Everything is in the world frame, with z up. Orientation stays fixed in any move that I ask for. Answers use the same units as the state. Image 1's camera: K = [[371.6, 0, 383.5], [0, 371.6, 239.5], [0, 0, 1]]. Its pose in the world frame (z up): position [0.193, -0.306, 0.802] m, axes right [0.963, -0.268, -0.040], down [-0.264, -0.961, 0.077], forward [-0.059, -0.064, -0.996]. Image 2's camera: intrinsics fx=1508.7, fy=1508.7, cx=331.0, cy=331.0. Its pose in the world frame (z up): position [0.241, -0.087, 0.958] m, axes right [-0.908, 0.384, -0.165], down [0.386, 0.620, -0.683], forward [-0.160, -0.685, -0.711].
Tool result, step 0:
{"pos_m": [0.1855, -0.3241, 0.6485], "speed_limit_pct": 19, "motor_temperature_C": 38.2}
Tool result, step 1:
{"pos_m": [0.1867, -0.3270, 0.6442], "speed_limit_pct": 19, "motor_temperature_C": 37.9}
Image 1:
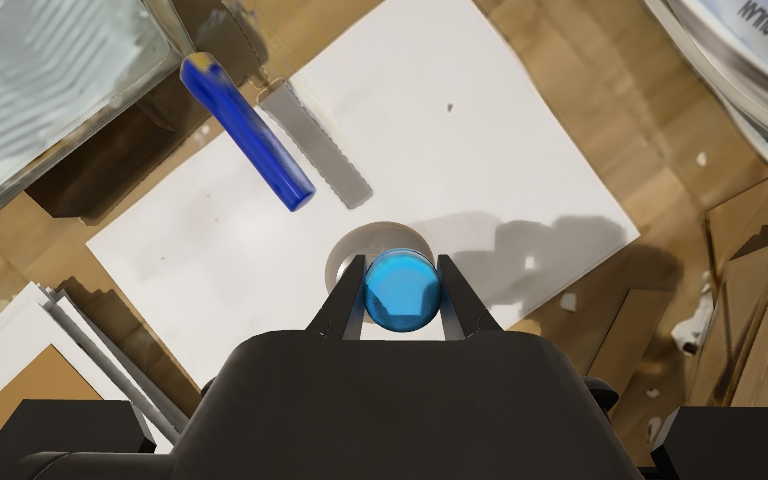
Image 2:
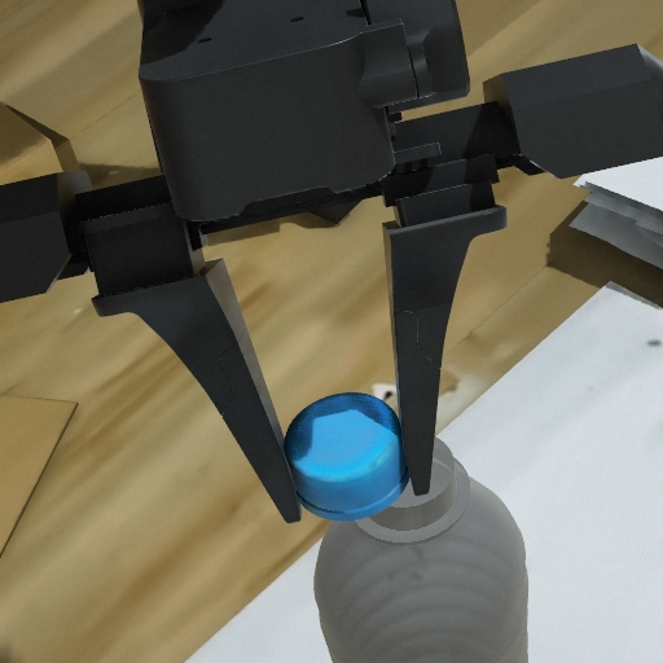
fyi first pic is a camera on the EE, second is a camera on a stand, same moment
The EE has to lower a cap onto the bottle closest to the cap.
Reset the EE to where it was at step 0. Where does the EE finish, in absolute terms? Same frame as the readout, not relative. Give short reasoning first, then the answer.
Now at [0.1867, -0.3270, 0.6442]
Move by [-0.0012, 0.0029, 0.0043]
x: 0.1867 - 0.0012 = 0.1855
y: -0.3270 + 0.0029 = -0.3241
z: 0.6442 + 0.0043 = 0.6485
=> [0.1855, -0.3241, 0.6485]
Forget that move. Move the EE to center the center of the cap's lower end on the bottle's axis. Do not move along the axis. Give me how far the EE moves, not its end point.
[-0.0143, 0.0024, 0.0000]
